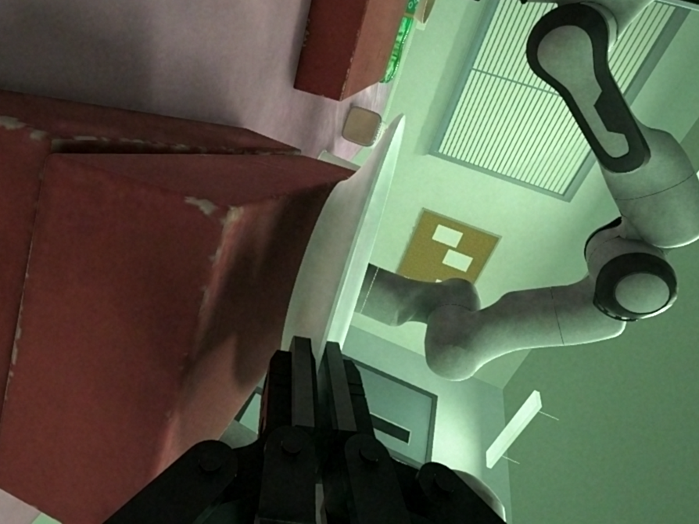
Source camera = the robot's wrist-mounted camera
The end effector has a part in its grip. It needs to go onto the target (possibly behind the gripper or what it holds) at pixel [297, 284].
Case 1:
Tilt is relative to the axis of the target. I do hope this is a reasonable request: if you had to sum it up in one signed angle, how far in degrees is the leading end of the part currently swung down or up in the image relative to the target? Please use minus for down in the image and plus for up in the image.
-4°

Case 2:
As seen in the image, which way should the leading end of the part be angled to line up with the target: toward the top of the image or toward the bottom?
top

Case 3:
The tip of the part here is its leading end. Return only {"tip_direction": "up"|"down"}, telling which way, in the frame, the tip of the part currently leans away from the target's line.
{"tip_direction": "down"}

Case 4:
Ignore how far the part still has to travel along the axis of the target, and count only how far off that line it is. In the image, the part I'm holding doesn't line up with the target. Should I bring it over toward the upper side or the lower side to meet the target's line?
lower
